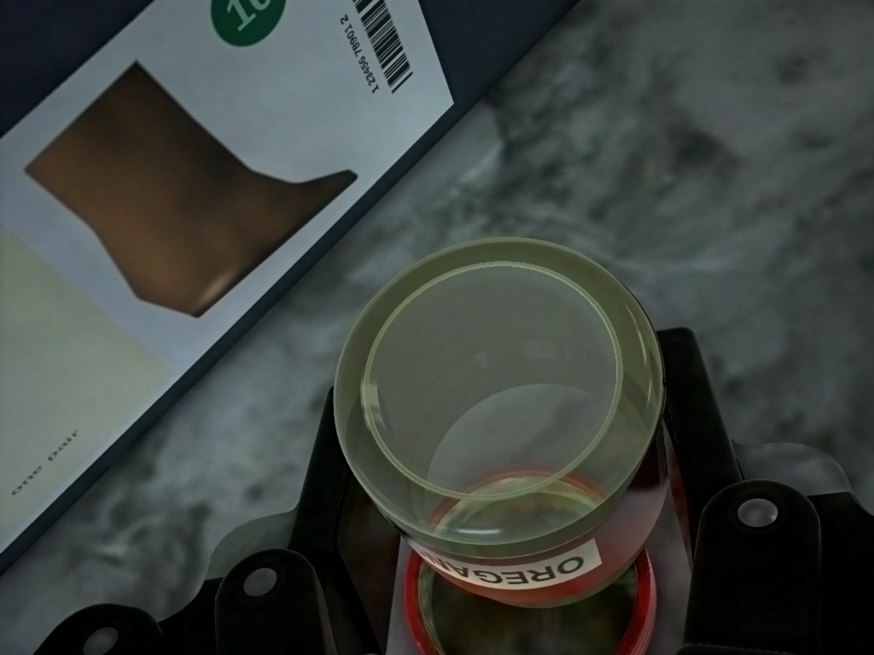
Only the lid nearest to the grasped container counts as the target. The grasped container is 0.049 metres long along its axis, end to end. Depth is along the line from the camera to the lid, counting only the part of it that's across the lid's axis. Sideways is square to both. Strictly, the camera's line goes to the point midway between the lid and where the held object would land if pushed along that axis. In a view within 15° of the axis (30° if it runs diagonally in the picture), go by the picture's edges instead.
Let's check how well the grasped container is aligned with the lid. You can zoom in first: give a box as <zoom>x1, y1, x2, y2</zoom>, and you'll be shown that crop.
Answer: <zoom>370, 215, 810, 655</zoom>
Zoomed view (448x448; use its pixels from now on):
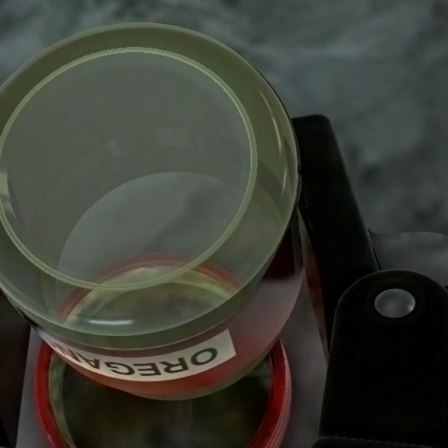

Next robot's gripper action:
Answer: Move the grasped container 10.1 mm to the left and 9.0 mm toward the viewer. Then guide it straight in.

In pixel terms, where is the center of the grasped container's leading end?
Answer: (171, 280)

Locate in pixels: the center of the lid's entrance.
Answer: (155, 371)

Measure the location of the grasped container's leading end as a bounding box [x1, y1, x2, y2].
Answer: [55, 172, 292, 399]

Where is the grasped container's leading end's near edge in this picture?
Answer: (234, 383)

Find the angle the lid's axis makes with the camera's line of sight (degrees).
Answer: 17

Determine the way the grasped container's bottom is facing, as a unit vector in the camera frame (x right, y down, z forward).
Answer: [0.22, 0.46, 0.86]

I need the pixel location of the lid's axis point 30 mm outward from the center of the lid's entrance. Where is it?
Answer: (120, 320)

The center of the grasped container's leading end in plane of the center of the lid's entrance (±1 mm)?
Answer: No

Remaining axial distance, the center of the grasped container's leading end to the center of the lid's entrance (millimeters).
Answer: 9.9 mm

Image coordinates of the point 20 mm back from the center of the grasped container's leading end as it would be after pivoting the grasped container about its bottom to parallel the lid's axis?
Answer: (149, 237)

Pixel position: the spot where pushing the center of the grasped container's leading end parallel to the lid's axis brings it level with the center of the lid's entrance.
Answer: (180, 298)
